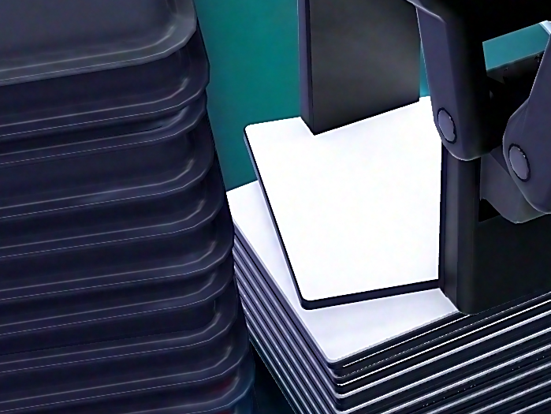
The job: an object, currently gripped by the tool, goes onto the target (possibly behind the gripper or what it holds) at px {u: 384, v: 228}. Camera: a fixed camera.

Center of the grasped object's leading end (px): (395, 198)
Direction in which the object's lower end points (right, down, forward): [0.06, 0.77, 0.63]
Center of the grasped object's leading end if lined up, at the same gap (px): (383, 211)
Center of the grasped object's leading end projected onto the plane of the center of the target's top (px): (396, 215)
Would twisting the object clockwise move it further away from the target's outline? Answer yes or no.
Yes
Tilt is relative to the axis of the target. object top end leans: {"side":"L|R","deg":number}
{"side":"R","deg":5}
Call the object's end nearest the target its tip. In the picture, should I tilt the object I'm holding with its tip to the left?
No
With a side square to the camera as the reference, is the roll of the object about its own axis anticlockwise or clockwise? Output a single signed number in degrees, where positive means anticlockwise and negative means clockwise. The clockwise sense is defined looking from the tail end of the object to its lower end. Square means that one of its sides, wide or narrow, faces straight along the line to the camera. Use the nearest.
17
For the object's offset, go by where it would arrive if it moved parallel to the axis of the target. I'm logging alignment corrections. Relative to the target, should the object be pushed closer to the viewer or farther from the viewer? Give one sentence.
It should be pushed closer to the viewer.
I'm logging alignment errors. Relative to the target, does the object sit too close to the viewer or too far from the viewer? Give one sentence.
It sits too far from the viewer.
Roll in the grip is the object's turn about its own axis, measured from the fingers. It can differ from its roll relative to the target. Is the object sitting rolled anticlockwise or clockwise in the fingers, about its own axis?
Clockwise
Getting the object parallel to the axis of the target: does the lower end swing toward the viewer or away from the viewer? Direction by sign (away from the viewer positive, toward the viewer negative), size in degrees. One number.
1
